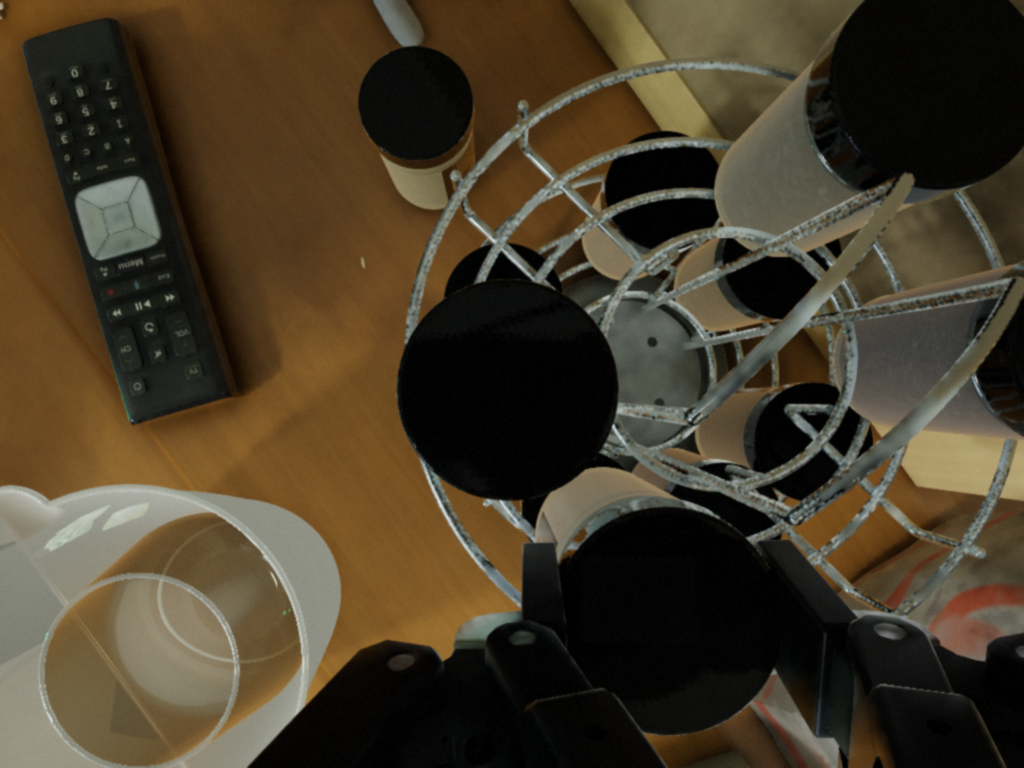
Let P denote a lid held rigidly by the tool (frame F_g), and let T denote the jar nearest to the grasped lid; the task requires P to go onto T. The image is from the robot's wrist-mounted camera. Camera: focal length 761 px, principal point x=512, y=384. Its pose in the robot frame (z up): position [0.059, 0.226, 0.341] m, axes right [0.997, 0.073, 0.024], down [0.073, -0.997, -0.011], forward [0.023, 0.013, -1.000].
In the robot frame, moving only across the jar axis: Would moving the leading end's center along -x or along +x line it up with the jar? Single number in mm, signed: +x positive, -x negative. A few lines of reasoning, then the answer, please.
Move right ≈ -0.3 mm, along [1.00, 0.07, 0.00]
Move toward the bottom of the picture ≈ -0.4 mm, along [0.07, -1.00, 0.00]
x: -0.3 × 1.0 + -0.4 × 0.07 = -0.3 mm
=> -0.3
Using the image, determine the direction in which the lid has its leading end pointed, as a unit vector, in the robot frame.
[0.06, 0.02, -1.00]
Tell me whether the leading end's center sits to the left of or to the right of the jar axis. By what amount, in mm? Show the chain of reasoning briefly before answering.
Leading end at x=657, y=603, jar at x=648, y=591
Gap along the axis ≈ 8.3 mm
Pushed straight on, it lands at x=649, y=593
Its miss has a component of 1.5 px right
Scale that way ≈ 4.47 px/mm
Offset = 1.5 / 4.47 = 0.3 mm
=> right, 0.3 mm
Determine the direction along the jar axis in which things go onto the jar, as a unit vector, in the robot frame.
[0.00, 0.00, -1.00]
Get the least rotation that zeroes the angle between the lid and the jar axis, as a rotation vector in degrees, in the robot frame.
[-1, 3, 0]
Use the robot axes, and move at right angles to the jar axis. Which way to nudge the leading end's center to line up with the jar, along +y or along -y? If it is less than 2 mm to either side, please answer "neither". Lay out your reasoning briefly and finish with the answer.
Move right ≈ -0.3 mm, along [1.00, 0.07, 0.00]
Move toward the bottom of the picture ≈ -0.4 mm, along [0.07, -1.00, 0.00]
y: -0.3 × 0.07 + -0.4 × -1.0 = 0.4 mm
=> neither
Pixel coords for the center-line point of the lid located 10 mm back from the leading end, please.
x=665, y=618
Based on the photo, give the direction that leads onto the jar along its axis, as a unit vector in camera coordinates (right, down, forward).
[-0.02, 0.01, 1.00]
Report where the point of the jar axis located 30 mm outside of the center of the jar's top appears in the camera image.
x=681, y=634
